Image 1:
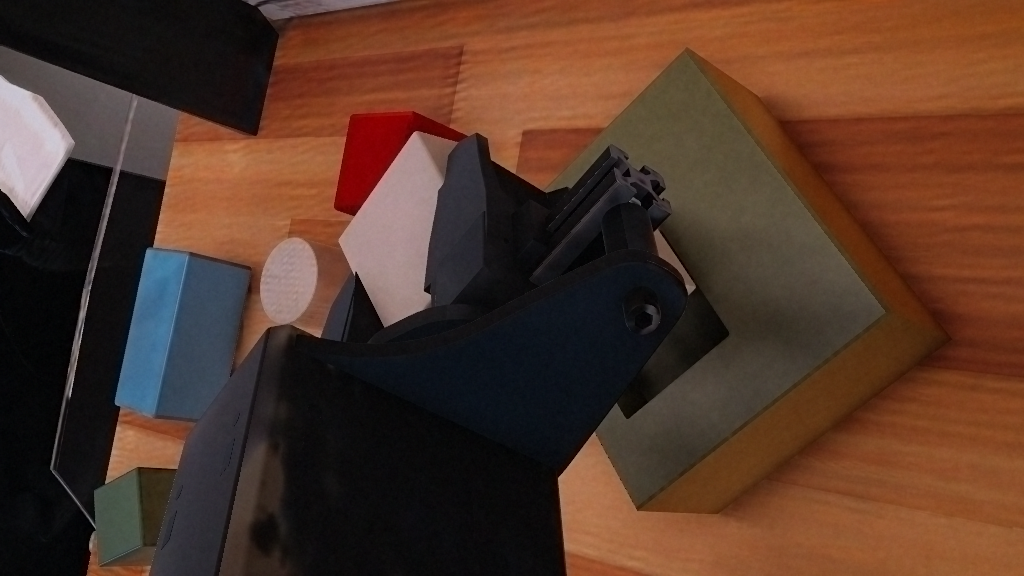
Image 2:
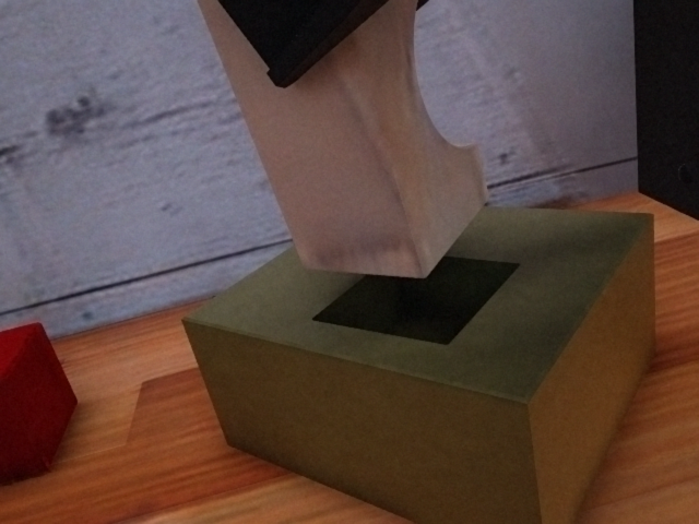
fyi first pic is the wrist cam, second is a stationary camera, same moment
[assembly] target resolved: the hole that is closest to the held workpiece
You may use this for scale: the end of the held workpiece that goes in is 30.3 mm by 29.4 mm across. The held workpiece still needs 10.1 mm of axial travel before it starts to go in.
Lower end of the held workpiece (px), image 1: [622, 283]
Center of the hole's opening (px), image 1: [642, 324]
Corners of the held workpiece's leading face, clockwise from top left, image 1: [633, 190], [698, 286], [611, 377], [555, 280]
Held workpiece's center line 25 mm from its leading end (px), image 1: [543, 270]
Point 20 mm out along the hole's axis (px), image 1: [593, 310]
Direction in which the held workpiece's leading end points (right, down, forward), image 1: [0.72, 0.11, 0.68]
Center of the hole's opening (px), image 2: [416, 291]
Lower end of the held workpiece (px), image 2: [397, 234]
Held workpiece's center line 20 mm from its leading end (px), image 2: [370, 148]
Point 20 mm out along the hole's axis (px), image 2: [399, 200]
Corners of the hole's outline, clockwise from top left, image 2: [310, 319], [396, 251], [521, 263], [446, 347]
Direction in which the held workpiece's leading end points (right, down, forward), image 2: [0.30, 0.82, 0.48]
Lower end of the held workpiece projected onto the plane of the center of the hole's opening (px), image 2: [406, 277]
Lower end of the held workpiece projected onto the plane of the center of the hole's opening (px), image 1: [646, 291]

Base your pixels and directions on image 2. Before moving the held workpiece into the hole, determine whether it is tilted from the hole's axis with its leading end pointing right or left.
Right

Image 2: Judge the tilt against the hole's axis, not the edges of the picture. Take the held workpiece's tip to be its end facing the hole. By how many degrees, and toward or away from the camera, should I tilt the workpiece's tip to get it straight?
6 degrees, toward the camera.

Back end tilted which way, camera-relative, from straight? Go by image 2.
Toward the camera.

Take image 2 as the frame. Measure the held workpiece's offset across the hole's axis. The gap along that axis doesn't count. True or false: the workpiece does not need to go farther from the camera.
True

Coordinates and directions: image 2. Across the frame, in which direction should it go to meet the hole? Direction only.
right

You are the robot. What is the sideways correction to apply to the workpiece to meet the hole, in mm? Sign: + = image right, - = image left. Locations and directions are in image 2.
+2 mm
